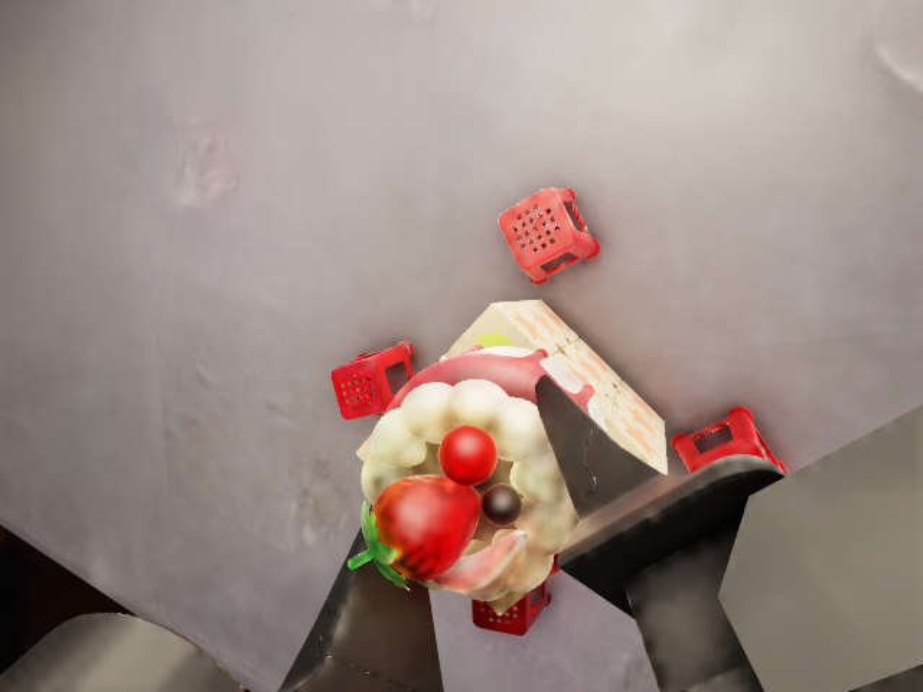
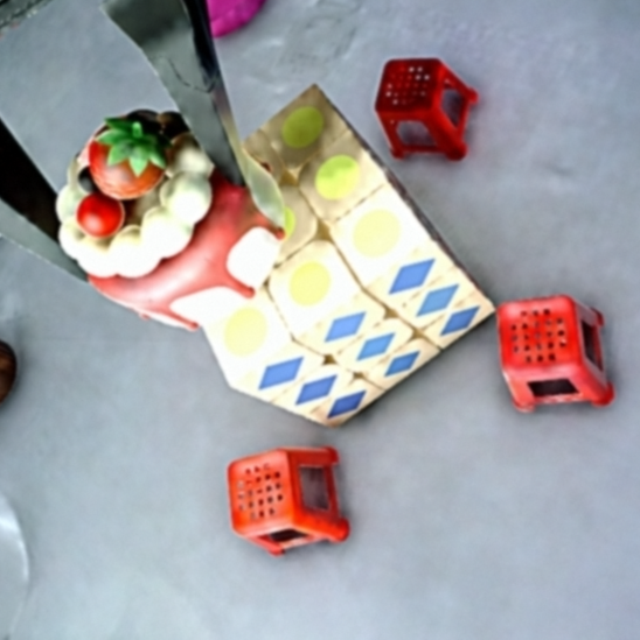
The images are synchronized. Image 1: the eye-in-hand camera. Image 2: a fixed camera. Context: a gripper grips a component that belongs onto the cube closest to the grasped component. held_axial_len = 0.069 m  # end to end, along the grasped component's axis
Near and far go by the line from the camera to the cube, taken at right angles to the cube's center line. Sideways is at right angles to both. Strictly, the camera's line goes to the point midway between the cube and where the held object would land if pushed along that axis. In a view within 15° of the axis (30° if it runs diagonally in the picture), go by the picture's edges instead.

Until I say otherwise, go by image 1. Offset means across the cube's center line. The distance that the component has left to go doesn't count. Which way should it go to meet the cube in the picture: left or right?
Left
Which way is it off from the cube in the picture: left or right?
Right
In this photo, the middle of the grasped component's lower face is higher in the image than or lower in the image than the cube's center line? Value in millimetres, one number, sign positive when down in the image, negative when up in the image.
-15
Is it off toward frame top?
Yes
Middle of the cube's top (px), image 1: (494, 464)
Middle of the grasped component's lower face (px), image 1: (510, 447)
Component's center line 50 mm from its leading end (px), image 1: (457, 505)
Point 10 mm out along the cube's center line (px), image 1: (486, 473)
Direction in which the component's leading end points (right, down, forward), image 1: [0.34, -0.10, 0.93]
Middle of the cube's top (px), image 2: (275, 224)
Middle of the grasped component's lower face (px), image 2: (203, 235)
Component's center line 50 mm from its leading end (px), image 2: (114, 177)
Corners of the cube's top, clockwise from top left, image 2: (148, 213), (316, 80), (431, 238), (229, 389)
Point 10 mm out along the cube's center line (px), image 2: (262, 214)
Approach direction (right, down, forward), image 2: [0.44, 0.40, 0.81]
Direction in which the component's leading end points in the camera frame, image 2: [0.44, 0.40, 0.80]
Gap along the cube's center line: 23 mm
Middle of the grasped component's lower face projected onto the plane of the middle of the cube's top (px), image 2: (237, 256)
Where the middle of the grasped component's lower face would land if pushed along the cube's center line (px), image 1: (527, 430)
